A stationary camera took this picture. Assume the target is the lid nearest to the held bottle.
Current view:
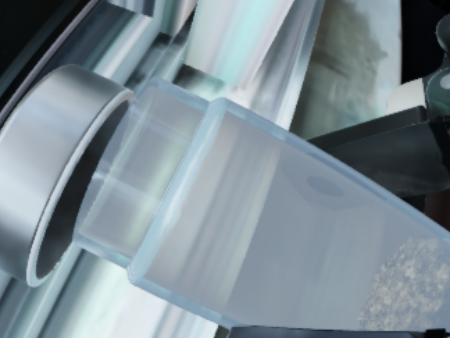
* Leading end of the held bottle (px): (116, 160)
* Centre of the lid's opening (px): (85, 190)
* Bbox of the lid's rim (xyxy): [34, 99, 130, 280]
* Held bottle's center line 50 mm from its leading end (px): (321, 261)
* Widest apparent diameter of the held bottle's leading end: 186 px
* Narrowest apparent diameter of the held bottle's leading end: 26 px
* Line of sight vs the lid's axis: 81 degrees
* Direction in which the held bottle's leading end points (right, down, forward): [-0.90, -0.44, -0.03]
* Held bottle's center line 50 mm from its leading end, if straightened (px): (319, 262)
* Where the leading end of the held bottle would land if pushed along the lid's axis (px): (104, 154)
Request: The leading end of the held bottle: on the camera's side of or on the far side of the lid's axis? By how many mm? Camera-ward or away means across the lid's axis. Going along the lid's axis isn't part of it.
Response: Far side, 2.1 mm
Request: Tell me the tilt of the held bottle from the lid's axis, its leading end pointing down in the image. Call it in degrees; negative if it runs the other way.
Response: 0
